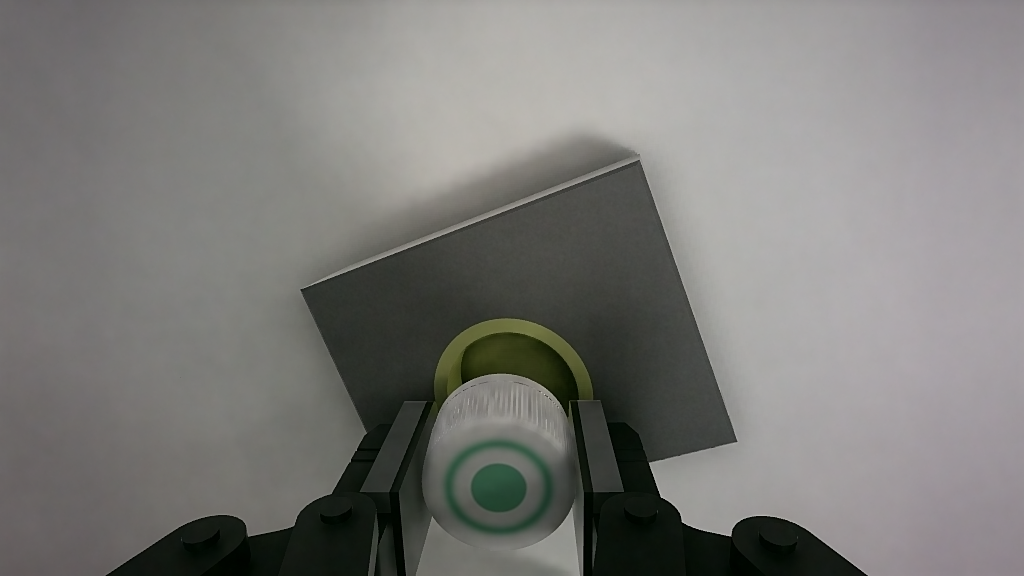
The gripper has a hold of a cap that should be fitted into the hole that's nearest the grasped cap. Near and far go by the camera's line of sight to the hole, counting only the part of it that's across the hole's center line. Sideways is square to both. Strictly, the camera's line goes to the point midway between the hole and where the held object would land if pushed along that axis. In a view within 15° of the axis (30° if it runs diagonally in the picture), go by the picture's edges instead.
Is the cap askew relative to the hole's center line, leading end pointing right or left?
left
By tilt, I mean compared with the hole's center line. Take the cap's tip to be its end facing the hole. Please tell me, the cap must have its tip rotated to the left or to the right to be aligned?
To the right.
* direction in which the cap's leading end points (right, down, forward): [0.02, -0.29, 0.96]
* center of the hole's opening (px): [511, 396]
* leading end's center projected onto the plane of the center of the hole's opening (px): [513, 409]
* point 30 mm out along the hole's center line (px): [480, 462]
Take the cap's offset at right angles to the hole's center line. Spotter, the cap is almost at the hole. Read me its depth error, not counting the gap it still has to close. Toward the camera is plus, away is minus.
-3.1 mm
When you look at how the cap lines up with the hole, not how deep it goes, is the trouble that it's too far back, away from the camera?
Yes
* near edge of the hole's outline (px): [537, 339]
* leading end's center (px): [502, 435]
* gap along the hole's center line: 12.7 mm
